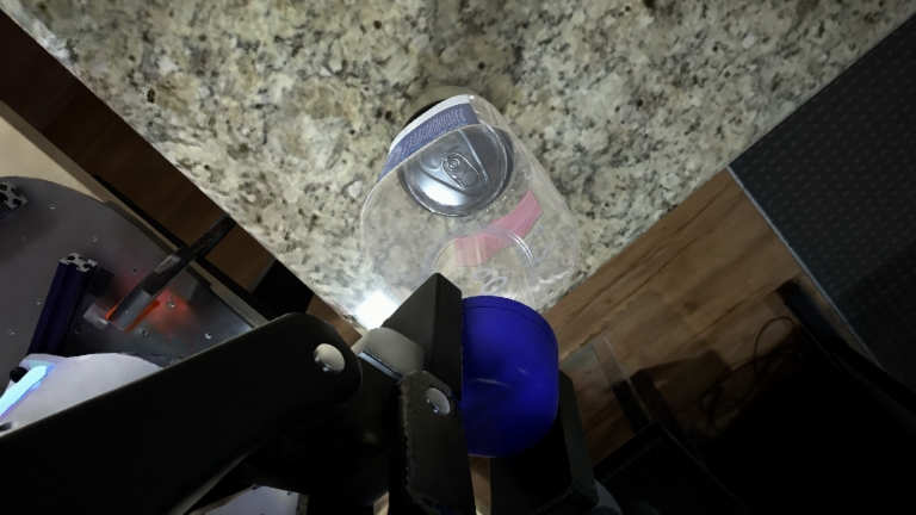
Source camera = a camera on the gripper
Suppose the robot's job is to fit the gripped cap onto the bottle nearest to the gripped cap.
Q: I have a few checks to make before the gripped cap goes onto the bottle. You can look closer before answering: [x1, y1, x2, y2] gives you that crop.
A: [370, 190, 610, 430]
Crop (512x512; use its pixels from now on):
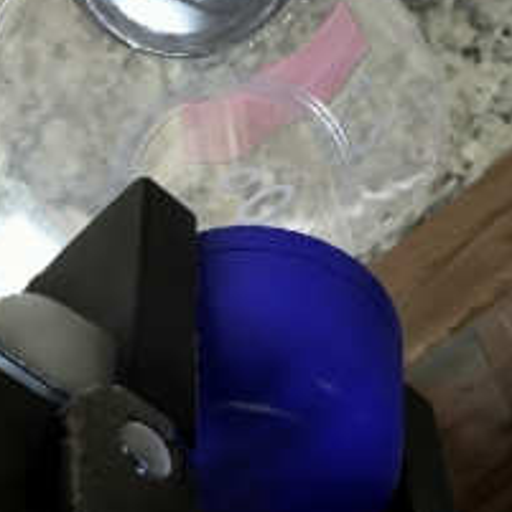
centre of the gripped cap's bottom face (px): (256, 338)
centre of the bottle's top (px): (243, 257)
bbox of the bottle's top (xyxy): [132, 154, 353, 354]
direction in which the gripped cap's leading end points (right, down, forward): [0.11, -0.54, 0.83]
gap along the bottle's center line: 11.9 mm
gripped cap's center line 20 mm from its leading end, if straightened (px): (274, 444)
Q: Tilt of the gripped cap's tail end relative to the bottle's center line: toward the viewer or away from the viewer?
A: away
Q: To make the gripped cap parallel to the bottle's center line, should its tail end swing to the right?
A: yes
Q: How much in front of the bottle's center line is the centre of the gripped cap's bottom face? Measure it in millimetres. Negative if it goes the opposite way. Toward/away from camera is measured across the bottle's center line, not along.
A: -4.0
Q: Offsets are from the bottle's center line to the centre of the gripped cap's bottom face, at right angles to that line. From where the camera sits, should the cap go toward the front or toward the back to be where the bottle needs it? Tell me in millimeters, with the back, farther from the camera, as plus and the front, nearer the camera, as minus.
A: -4.0 mm
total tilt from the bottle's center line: 16°
